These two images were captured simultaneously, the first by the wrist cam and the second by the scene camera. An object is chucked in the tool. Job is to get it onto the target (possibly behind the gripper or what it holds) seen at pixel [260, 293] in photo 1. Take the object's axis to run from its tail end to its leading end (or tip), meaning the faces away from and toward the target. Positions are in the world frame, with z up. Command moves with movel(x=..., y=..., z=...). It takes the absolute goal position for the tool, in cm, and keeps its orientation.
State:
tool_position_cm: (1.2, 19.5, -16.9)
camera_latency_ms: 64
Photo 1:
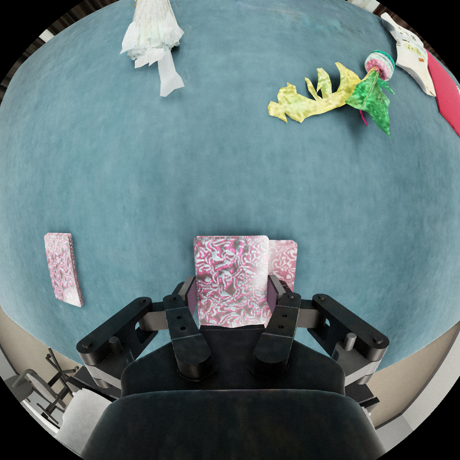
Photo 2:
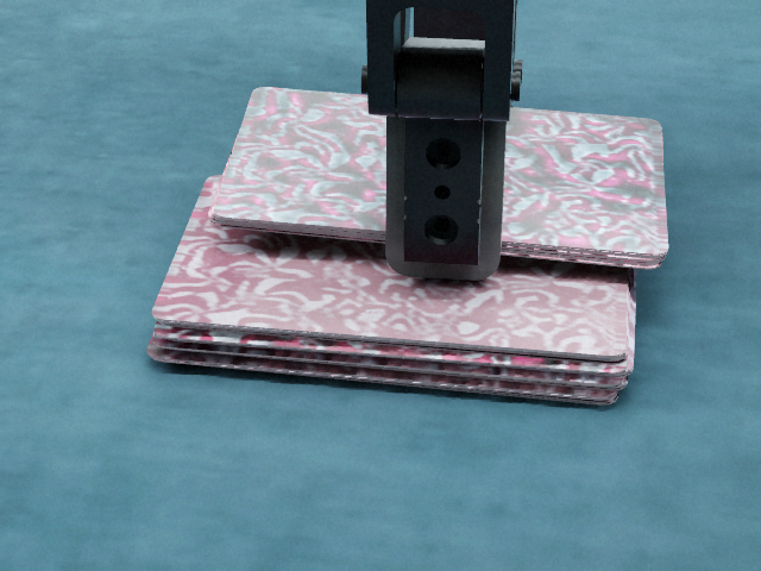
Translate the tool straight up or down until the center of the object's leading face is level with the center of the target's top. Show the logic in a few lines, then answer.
Now at (1.2, 19.5, -16.9)
Move by (0.0, 0.0, -0.5)
x: 1.2 + 0.0 = 1.2
y: 19.5 + 0.0 = 19.5
z: -16.9 - 0.5 = -17.4
Final answer: movel(x=1.2, y=19.5, z=-17.4)
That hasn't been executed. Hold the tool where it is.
movel(x=1.2, y=19.5, z=-16.9)
